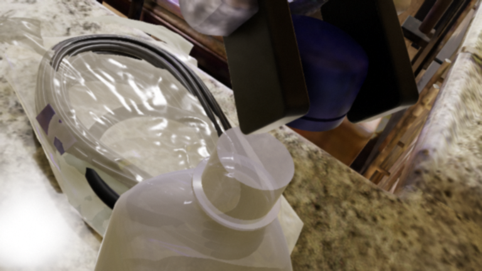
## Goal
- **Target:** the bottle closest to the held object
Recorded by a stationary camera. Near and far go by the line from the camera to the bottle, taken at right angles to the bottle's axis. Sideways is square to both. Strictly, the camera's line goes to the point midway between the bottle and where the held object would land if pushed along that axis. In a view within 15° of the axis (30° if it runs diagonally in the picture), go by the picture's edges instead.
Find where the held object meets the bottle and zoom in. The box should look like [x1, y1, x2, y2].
[160, 0, 410, 250]
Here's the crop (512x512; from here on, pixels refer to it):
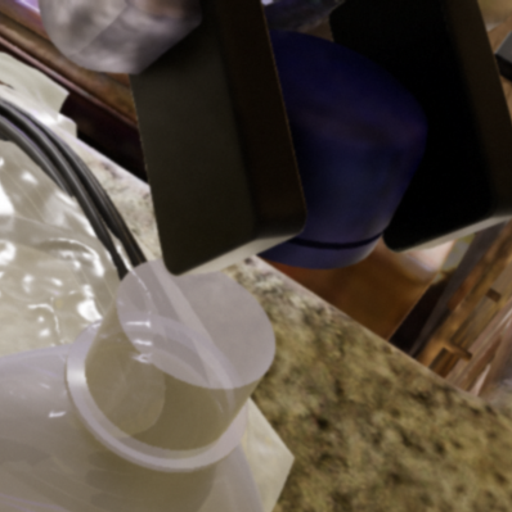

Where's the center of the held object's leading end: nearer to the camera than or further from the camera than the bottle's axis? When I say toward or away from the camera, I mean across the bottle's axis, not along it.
further

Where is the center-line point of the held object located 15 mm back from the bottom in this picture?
(313, 106)

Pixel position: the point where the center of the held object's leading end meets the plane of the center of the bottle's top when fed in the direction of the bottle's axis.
(208, 317)

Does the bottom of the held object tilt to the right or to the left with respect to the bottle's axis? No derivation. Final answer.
right

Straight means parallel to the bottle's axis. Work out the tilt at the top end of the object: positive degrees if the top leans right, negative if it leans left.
-5°

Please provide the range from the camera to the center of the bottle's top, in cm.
16.5 cm

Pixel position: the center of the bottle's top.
(197, 319)

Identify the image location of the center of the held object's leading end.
(273, 198)

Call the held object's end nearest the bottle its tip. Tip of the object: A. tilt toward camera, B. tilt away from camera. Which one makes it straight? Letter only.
B

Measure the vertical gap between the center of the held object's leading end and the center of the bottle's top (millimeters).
25.3

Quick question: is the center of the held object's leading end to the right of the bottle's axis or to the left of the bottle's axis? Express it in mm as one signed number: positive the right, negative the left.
1.4

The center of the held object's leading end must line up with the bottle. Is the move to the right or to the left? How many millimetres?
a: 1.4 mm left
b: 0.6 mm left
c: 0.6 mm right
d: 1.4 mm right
a

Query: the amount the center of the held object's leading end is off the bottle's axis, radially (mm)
2.1
